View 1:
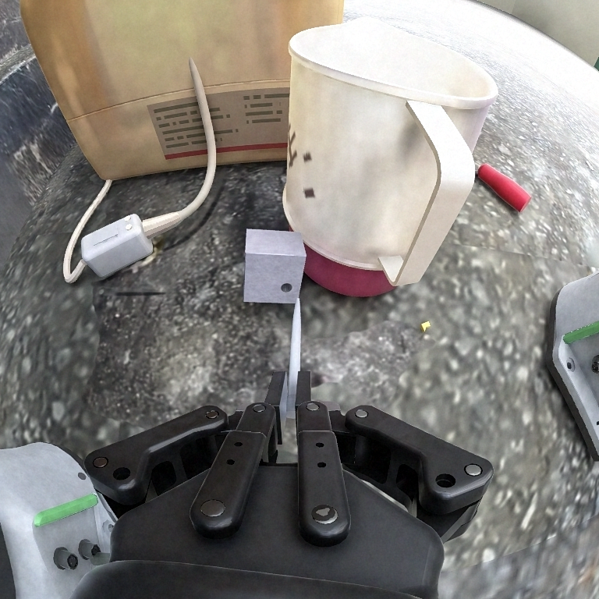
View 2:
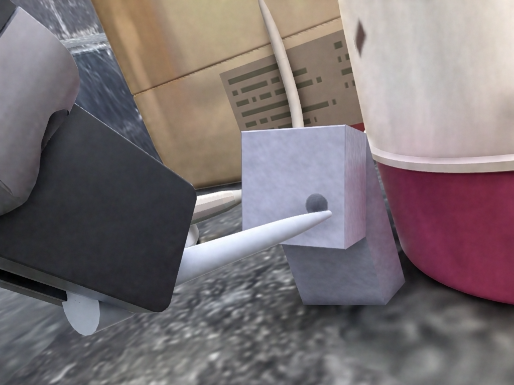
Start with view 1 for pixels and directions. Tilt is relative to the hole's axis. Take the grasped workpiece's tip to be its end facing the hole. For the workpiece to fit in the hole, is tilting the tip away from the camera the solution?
Yes
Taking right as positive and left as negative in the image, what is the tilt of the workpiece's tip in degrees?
8°
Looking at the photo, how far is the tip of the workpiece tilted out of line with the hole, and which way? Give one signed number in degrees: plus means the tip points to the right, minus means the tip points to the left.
8°
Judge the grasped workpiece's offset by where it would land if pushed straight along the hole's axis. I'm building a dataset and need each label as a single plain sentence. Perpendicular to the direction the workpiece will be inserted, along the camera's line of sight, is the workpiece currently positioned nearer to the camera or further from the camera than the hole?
It is positioned further from the camera.
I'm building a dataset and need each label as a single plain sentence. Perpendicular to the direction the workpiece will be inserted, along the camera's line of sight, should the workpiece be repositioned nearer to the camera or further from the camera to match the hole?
It should be repositioned nearer to the camera.
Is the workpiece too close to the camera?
No.
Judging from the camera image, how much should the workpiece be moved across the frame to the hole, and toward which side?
6.8 mm toward the left
